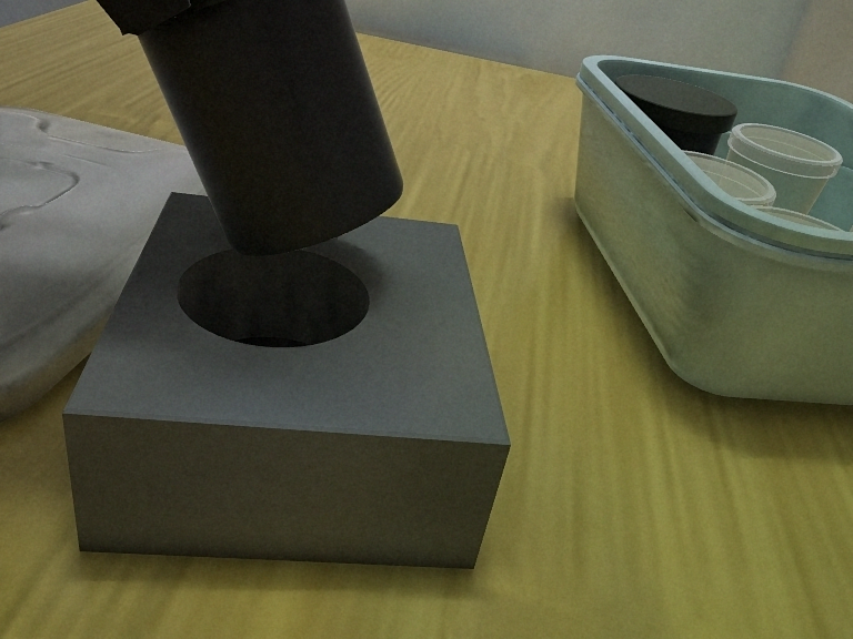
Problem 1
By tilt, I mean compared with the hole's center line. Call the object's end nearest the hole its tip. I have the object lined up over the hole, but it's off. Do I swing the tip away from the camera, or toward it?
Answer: Away from the camera.
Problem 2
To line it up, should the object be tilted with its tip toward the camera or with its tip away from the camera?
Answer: Tilt it 10° with its tip away from the camera.
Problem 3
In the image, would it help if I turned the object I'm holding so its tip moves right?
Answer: No
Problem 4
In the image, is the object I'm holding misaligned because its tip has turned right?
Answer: Yes
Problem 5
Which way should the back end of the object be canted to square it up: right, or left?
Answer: It should be canted right.
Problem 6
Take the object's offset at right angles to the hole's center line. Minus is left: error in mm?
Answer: 11.2 mm
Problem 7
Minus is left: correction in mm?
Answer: -11.2 mm
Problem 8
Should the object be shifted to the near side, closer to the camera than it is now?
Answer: Yes
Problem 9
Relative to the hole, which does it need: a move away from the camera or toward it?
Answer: toward
